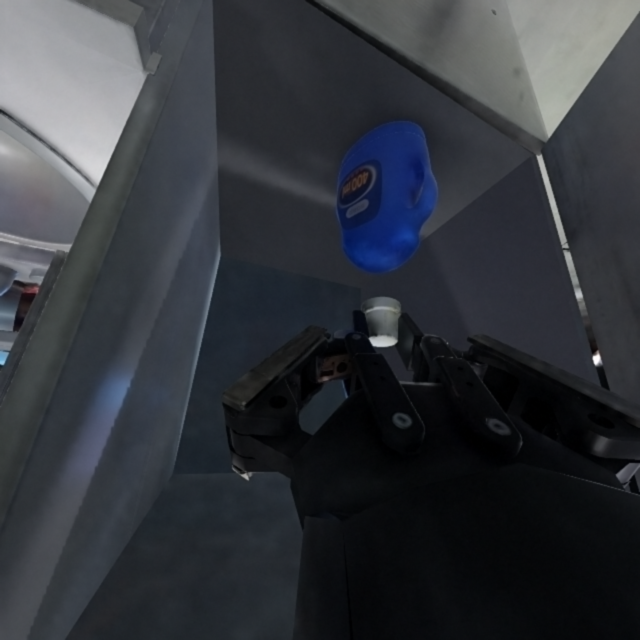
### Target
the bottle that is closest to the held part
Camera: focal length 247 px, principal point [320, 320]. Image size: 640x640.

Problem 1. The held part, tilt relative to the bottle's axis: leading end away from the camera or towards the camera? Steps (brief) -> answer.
If it were straight, the held part would be seen about 69° from end-on
It's seen about 61° from end-on
Its rear end leans 69 - 61 = 8° towards the camera, so its leading end points away from the camera
So: Away
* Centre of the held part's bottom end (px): [380, 306]
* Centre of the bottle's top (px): [383, 268]
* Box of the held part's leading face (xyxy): [360, 296, 400, 315]
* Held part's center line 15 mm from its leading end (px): [381, 327]
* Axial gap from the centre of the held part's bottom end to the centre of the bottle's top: 28.3 mm
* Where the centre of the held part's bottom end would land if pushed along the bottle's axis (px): [379, 268]
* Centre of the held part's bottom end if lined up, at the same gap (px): [384, 306]
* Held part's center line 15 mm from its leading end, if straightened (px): [380, 328]
